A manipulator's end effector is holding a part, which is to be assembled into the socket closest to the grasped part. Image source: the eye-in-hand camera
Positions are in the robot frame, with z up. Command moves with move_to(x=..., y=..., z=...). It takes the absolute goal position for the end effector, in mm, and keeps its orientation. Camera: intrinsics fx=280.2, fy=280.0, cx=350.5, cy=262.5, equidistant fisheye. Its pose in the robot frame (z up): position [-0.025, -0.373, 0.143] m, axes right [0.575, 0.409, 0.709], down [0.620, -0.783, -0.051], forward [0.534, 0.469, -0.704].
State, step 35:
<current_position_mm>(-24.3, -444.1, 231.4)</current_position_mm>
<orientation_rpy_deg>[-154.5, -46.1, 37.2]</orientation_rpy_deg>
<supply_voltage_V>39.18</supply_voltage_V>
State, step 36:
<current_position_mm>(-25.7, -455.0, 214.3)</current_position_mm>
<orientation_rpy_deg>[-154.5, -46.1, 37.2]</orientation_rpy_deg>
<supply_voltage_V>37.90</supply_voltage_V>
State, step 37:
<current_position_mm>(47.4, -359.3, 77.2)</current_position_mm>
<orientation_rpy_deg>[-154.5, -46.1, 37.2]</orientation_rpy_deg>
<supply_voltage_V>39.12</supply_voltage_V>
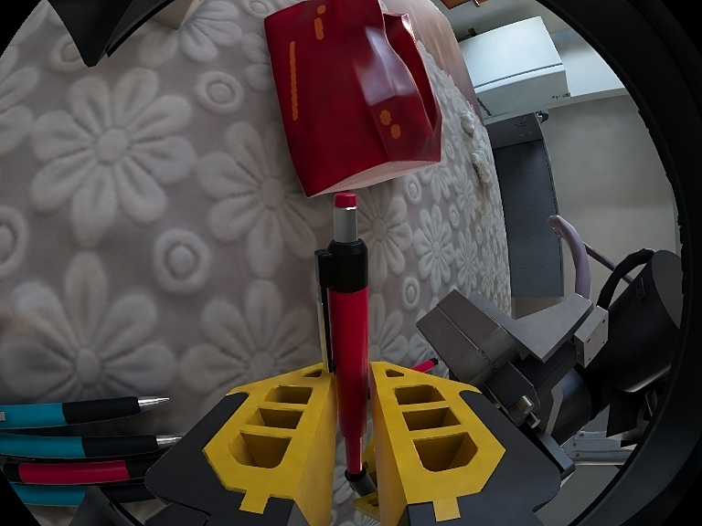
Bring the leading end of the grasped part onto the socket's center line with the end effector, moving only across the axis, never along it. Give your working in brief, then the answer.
Now at (47.4, -359.3, 77.2)
Move by (-0.6, -1.6, 1.3)
x: 47.4 - 0.6 = 46.8
y: -359.3 - 1.6 = -360.9
z: 77.2 + 1.3 = 78.5
Answer: move_to(x=46.8, y=-360.9, z=78.5)
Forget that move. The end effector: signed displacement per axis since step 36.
(73.1, 95.7, -137.1)
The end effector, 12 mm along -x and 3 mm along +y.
move_to(x=35.4, y=-356.3, z=77.2)
